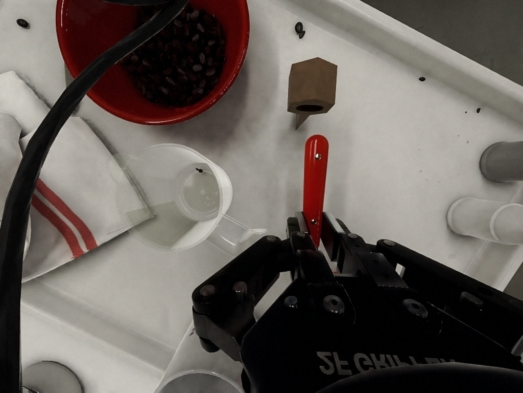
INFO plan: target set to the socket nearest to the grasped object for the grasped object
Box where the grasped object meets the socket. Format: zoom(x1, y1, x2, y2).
zoom(260, 80, 400, 220)
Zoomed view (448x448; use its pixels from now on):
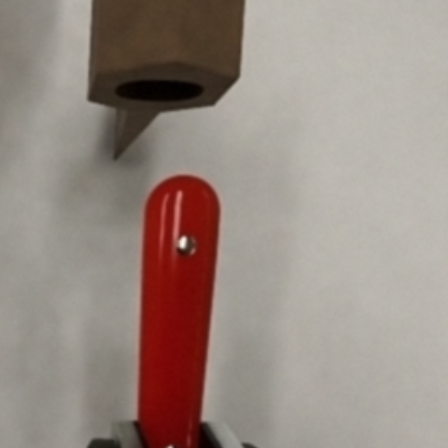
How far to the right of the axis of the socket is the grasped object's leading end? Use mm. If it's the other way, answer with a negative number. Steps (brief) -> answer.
Leading end at (184, 175), socket at (158, 91)
Gap along the axis ≈ 21.0 mm
Pushed straight in, it lands at (189, 82)
Its miss has a component of 30.6 px to the right
Scale that way ≈ 4.37 px/mm
Offset = 30.6 / 4.37 = 7.0 mm
=> 7.0
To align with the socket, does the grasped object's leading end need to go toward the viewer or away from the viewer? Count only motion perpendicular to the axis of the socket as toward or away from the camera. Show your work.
Leading end at (184, 175), socket at (158, 91)
Gap along the axis ≈ 21.0 mm
Pushed straight in, it lands at (189, 82)
Its miss has a component of 7.8 px toward the viewer
Scale that way ≈ 1.49 px/mm
Offset = 7.8 / 1.49 = 5.2 mm
=> Away
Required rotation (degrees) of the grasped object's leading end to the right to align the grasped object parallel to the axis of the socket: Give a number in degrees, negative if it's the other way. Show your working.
Leading end at (184, 175)
50 mm back along its center line: (170, 386)
If it were straight, that would be at (171, 387)
The difference has a component of 0.6 px to the left
At about 4.26 px/mm, that's 0.6 / 4.26 = 0.1 mm
Its back end leans asin(0.1 / 50) = 0° that way
=> 0
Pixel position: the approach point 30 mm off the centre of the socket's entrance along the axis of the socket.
(151, 217)
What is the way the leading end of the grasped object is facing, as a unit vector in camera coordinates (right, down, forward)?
[0.03, -0.99, -0.14]
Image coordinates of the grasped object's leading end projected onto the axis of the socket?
(153, 180)
